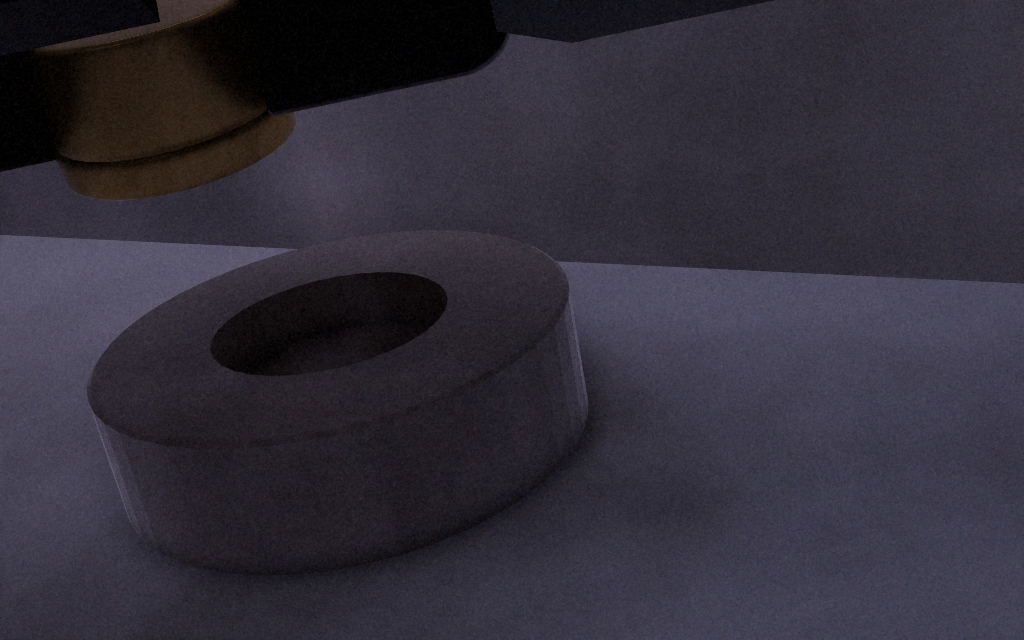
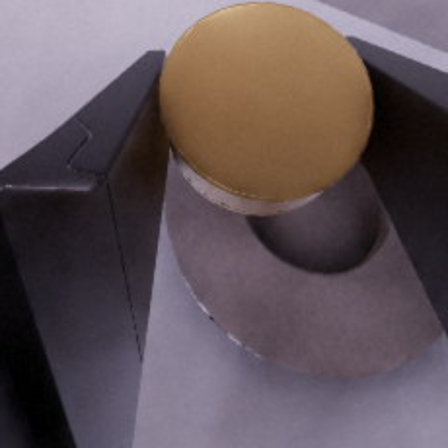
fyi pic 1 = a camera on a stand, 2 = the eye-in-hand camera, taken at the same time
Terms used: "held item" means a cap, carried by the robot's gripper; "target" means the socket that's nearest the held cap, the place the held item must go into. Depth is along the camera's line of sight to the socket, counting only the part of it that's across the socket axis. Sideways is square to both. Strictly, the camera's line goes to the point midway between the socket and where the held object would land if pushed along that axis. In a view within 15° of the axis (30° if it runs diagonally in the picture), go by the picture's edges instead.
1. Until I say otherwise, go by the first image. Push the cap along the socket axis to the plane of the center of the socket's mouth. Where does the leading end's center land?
(231, 319)
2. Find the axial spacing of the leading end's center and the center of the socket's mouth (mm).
30.4
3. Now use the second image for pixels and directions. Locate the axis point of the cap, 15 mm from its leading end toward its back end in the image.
(260, 104)
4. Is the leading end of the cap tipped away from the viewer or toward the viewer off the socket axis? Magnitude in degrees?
5.7° away
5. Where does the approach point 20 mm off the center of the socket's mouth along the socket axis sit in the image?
(331, 169)
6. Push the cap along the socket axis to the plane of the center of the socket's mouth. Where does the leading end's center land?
(244, 165)
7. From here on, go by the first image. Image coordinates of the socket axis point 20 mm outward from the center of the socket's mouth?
(301, 206)
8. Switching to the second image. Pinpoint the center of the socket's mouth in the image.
(314, 191)
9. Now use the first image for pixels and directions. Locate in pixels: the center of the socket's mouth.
(329, 320)
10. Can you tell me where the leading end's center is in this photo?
(183, 150)
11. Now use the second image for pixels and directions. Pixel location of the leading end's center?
(254, 125)
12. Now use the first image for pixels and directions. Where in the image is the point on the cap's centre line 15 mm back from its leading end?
(153, 62)
